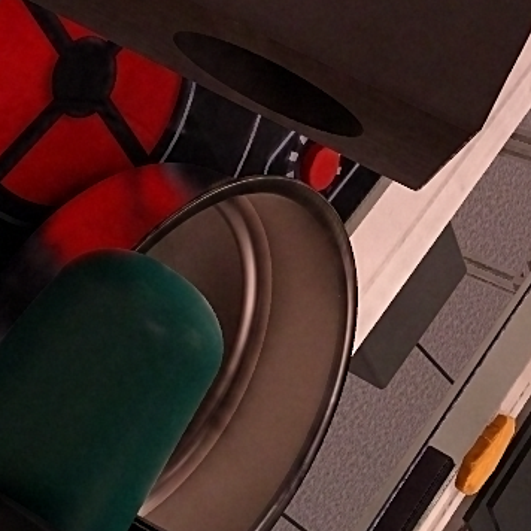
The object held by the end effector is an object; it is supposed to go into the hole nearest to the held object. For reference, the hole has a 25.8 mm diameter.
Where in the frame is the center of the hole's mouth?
[266, 85]
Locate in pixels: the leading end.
[169, 267]
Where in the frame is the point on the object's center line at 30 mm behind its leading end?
[38, 483]
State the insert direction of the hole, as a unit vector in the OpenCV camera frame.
[0.48, -0.88, 0.08]
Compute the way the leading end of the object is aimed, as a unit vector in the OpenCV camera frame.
[0.52, -0.85, 0.08]
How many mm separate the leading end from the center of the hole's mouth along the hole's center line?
25.0 mm
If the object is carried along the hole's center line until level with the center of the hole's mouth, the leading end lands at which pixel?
[264, 88]
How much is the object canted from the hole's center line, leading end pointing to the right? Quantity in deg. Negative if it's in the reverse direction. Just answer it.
3
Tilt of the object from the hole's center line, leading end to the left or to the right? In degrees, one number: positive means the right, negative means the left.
3
